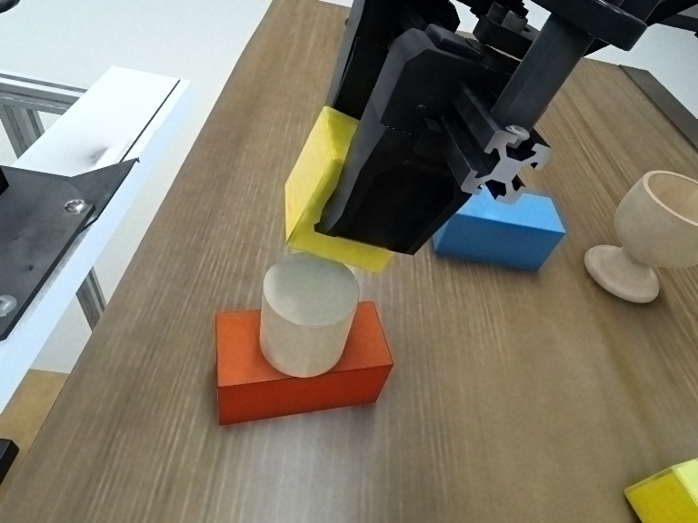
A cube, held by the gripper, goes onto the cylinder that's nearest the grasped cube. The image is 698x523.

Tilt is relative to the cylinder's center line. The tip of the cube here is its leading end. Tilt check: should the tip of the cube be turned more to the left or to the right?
right
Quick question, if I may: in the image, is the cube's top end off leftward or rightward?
It is off 17° rightward.
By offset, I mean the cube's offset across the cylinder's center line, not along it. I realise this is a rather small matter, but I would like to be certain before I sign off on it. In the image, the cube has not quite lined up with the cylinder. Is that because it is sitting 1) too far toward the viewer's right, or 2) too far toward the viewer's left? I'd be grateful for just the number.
1
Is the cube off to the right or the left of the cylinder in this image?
The right
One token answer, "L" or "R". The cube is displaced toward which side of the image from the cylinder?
R
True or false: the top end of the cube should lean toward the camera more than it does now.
True
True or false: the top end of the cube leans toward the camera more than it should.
False
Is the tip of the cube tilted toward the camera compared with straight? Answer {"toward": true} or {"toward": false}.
{"toward": true}
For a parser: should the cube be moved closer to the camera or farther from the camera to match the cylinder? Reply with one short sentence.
It should be moved closer to the camera.
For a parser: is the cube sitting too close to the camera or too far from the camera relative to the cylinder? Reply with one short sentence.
It is too far from the camera.
